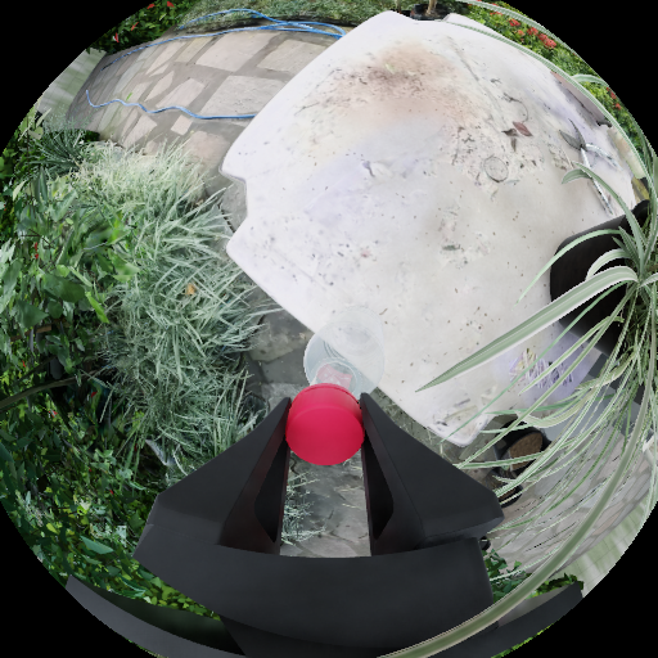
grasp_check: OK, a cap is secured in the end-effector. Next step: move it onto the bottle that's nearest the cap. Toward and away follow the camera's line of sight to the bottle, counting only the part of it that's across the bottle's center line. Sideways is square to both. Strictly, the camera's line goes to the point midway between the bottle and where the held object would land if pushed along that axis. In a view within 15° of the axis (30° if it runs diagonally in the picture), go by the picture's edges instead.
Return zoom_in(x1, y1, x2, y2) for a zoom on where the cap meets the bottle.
zoom_in(240, 350, 380, 490)
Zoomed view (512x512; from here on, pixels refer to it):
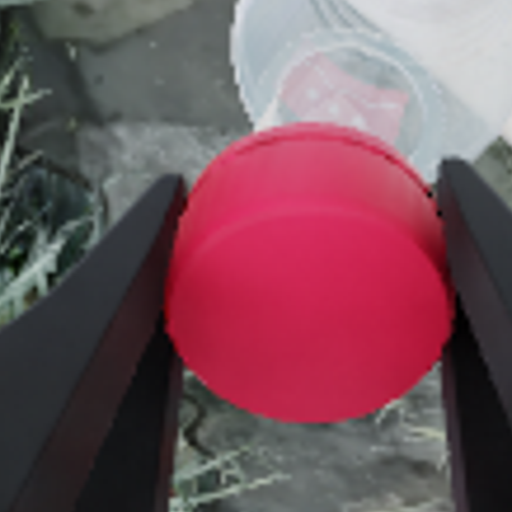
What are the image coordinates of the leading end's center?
(311, 238)
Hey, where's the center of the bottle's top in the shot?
(328, 162)
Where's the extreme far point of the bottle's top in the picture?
(301, 226)
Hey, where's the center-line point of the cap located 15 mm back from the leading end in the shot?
(309, 309)
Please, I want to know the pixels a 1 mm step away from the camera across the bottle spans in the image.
5.7
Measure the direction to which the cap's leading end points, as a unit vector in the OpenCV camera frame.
[0.00, -0.21, 0.98]
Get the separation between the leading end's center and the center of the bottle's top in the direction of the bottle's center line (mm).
30.4 mm
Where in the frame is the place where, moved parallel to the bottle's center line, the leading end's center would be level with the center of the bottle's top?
(352, 139)
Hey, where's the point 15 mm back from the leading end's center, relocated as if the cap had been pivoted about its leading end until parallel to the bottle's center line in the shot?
(283, 305)
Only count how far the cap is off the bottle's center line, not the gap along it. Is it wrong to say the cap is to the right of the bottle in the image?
No
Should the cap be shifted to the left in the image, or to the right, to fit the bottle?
It should be shifted to the left.
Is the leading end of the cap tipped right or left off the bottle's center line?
left
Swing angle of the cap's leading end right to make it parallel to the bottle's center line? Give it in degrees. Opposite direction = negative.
+11
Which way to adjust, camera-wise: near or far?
Far.
